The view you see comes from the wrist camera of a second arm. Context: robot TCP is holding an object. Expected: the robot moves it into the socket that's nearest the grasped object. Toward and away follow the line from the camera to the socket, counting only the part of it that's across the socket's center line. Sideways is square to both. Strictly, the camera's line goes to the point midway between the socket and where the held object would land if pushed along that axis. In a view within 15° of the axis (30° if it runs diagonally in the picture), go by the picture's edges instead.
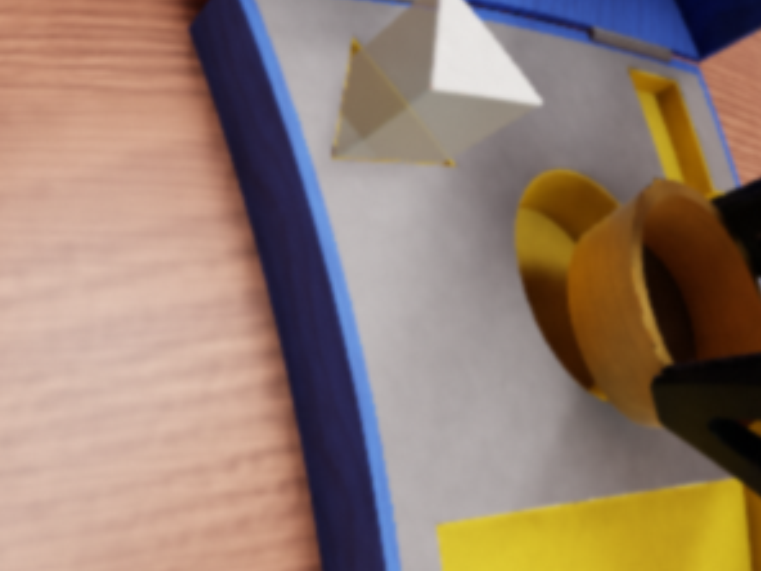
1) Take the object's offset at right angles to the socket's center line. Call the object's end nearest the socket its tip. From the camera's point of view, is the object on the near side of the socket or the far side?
The far side.
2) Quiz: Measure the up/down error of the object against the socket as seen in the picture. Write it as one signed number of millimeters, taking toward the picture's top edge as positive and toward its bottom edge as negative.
-11.8 mm
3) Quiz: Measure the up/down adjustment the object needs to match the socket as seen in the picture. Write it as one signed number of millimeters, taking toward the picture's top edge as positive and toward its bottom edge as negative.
+11.8 mm
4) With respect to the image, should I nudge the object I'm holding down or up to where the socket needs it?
up
